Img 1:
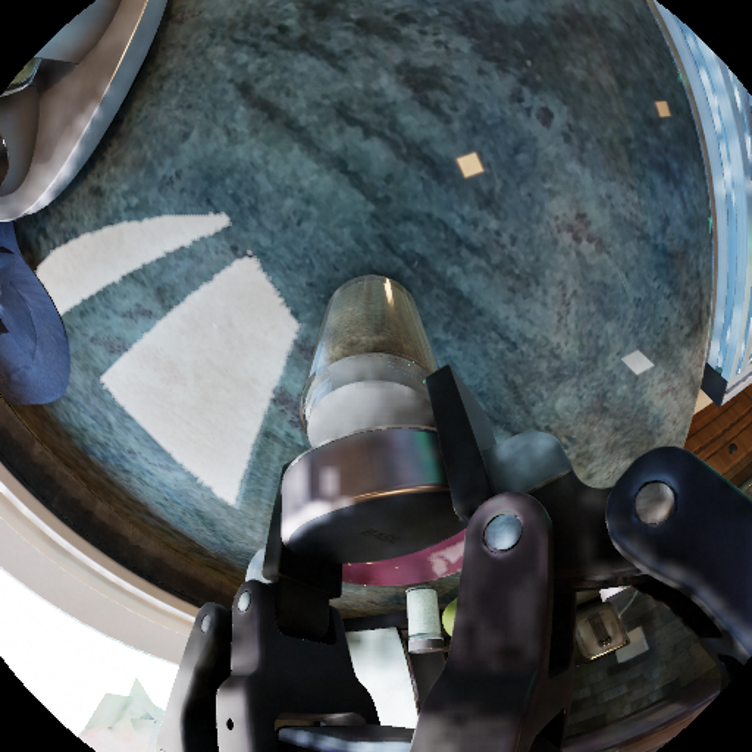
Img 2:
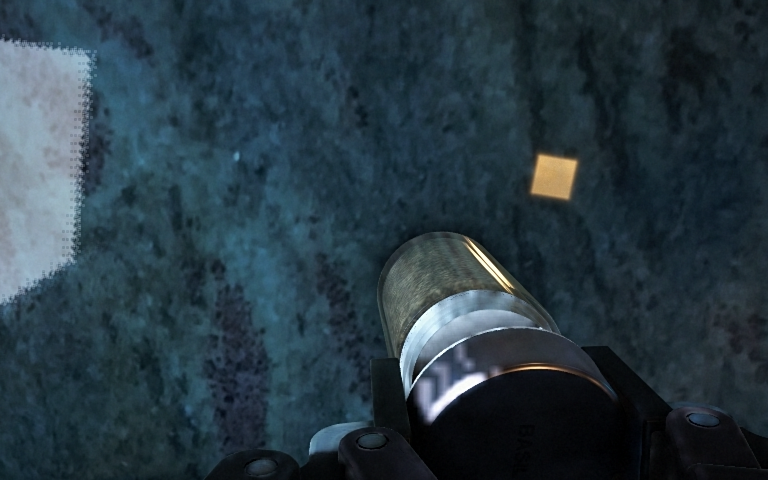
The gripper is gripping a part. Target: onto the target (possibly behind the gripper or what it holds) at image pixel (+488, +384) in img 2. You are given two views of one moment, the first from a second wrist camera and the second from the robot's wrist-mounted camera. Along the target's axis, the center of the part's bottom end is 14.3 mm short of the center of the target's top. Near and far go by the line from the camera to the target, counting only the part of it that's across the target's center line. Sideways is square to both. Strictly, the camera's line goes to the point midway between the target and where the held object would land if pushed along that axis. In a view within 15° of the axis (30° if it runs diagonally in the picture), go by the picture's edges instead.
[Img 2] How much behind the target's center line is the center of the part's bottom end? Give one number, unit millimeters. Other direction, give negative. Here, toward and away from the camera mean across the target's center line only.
0.5
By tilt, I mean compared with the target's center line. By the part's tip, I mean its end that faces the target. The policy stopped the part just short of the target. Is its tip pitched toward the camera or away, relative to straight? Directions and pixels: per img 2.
Its tip is pitched toward the camera.
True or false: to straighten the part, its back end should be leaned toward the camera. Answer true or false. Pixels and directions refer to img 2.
true
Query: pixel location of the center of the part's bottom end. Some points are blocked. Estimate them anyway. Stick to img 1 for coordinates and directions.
[376, 481]
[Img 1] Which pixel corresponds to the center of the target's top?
[374, 438]
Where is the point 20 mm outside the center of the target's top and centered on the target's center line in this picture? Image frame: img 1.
[374, 500]
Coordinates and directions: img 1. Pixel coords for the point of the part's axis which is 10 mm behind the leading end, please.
[384, 519]
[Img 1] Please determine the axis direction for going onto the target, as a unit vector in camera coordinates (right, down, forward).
[-0.01, -0.56, 0.83]
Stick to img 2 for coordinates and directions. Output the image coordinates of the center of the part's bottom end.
[503, 413]
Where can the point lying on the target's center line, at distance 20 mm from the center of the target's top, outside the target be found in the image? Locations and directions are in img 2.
[508, 423]
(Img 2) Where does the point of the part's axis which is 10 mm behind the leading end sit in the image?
[515, 444]
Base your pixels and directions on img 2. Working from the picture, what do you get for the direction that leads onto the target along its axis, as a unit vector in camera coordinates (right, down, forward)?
[-0.06, -0.20, 0.98]
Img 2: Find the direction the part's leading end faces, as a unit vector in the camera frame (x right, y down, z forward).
[-0.10, -0.41, 0.90]
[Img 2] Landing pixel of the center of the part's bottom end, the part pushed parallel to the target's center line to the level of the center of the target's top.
[489, 386]
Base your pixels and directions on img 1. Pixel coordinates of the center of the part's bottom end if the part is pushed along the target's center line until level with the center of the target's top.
[375, 439]
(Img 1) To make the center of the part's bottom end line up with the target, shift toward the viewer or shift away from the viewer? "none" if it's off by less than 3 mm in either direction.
none
